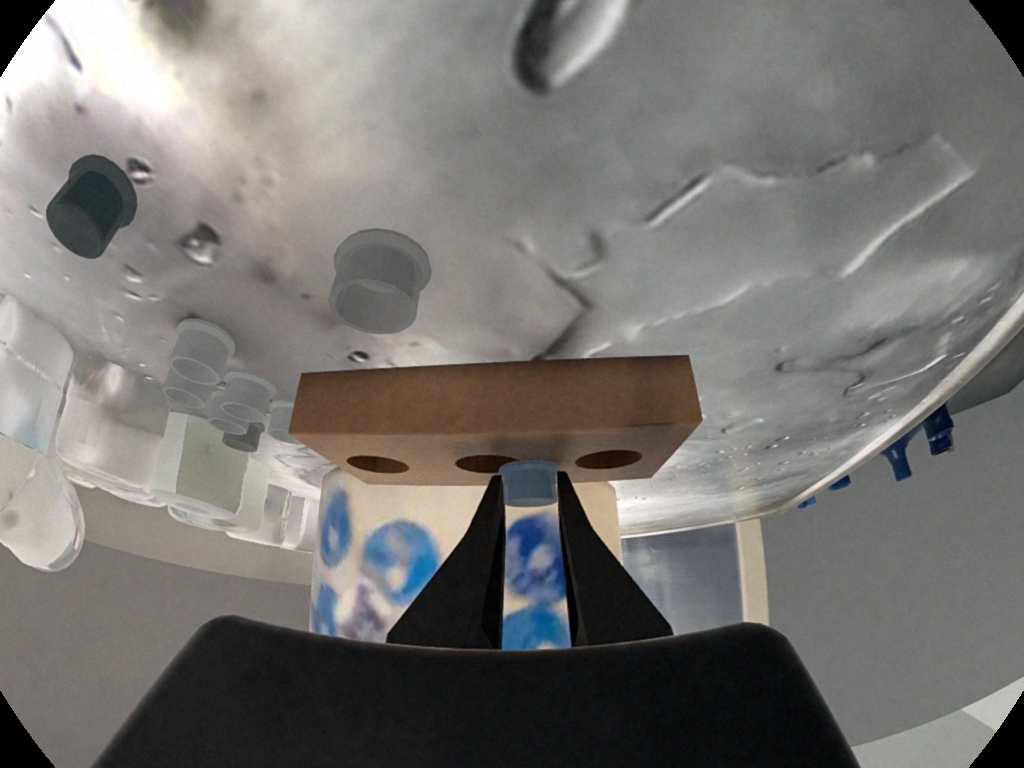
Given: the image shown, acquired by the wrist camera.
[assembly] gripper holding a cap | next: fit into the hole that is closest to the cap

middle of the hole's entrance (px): [489, 464]
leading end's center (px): [529, 468]
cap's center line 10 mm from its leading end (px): [530, 494]
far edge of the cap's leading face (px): [528, 476]
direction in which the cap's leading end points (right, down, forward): [-0.02, -0.89, 0.46]
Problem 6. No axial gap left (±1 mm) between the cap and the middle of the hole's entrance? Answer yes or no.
yes
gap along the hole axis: 0.9 mm
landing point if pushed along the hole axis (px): [529, 466]
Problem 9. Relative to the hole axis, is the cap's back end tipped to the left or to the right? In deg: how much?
right, 1°
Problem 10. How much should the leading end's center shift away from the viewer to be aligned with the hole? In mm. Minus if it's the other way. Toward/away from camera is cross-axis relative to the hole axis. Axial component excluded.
-1.9
